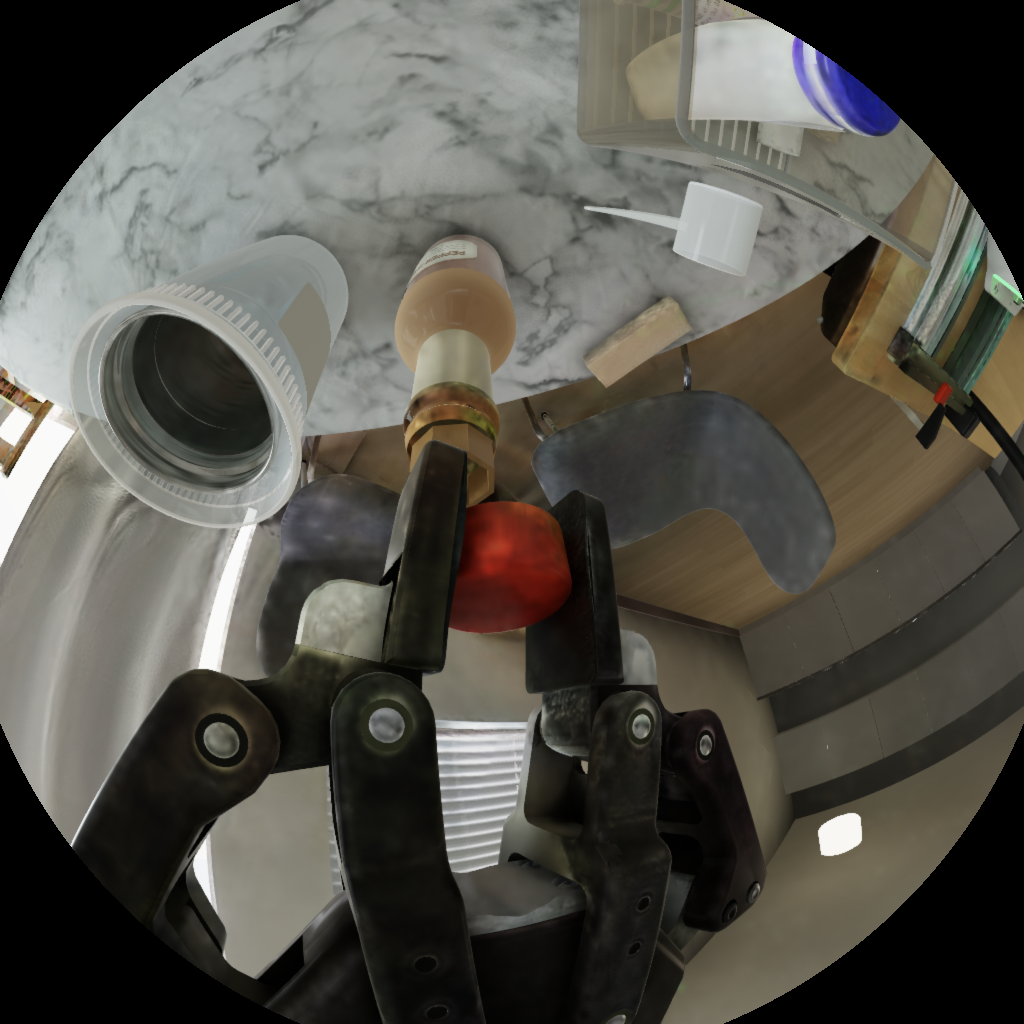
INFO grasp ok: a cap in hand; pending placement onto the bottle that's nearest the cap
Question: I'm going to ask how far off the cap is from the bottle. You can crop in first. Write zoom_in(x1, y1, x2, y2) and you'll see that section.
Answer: zoom_in(320, 350, 650, 680)
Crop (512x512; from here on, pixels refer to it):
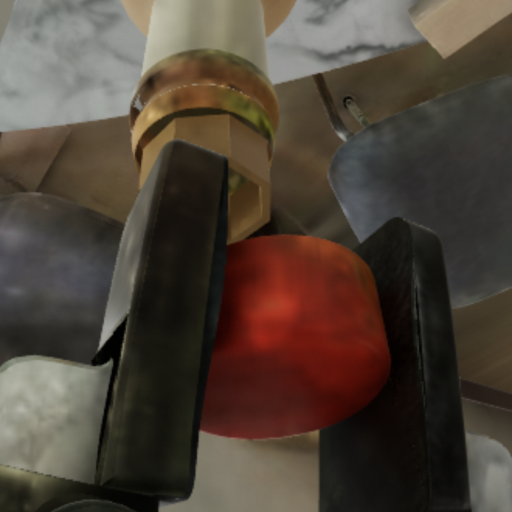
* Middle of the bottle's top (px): (206, 206)
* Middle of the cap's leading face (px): (271, 303)
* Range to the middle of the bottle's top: 9.1 cm
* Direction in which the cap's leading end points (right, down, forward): [-0.14, -0.70, 0.70]
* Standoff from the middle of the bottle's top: 21 mm
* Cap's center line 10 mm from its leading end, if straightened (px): (278, 376)
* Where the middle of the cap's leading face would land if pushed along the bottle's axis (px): (261, 180)

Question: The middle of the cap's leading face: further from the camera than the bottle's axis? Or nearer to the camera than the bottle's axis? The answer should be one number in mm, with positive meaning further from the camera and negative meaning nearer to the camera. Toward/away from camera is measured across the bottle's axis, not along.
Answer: -5

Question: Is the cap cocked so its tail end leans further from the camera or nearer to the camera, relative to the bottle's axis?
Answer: Nearer

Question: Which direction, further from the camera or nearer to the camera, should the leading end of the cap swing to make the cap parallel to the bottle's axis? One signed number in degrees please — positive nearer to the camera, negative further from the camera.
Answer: 7.0

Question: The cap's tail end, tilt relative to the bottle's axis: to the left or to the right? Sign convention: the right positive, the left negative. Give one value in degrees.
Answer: 1.8

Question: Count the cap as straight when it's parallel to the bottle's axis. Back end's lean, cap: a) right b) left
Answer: a
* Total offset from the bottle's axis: 10 mm
